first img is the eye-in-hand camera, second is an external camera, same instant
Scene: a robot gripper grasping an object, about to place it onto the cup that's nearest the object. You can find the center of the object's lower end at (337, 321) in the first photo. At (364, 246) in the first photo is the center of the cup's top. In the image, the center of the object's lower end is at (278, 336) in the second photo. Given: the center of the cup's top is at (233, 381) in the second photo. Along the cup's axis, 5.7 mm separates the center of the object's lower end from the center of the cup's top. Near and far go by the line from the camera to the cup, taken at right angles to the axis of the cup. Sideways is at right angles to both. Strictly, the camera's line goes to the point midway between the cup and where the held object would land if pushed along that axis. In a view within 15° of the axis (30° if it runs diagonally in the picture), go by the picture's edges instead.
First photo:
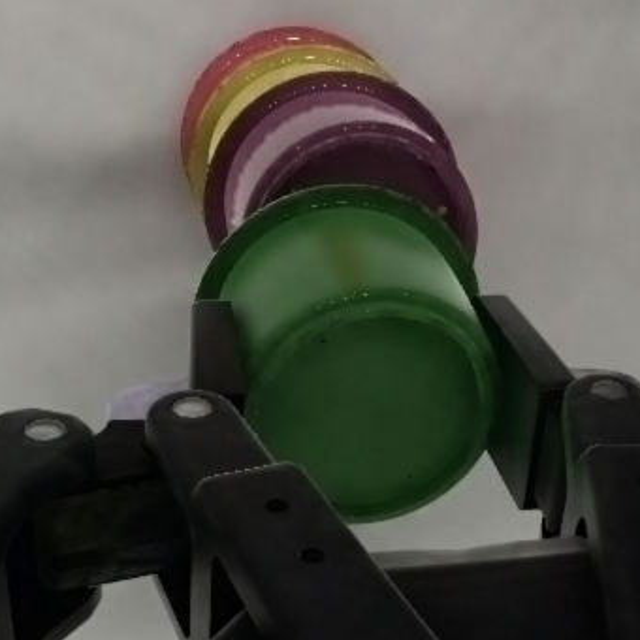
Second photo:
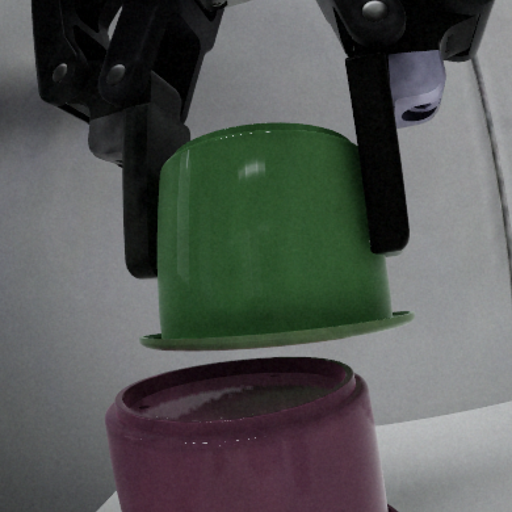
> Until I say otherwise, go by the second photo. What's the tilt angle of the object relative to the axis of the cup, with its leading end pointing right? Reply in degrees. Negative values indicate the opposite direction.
-1

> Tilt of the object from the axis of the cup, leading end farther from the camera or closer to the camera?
closer

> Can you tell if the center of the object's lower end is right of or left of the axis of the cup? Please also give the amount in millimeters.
right, 9.5 mm

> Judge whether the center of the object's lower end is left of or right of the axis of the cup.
right

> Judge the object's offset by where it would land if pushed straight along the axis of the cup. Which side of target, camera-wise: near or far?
Far.

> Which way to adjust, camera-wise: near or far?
Near.
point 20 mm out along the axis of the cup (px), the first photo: (384, 278)
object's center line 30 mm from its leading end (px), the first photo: (364, 400)
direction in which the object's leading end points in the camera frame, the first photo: [0.00, -0.29, 0.96]
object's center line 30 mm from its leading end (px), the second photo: (265, 191)
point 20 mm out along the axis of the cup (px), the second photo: (219, 270)
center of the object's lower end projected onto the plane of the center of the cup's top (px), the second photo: (281, 363)
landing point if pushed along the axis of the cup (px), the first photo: (332, 311)

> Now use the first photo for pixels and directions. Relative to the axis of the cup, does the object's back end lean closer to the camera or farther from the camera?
farther
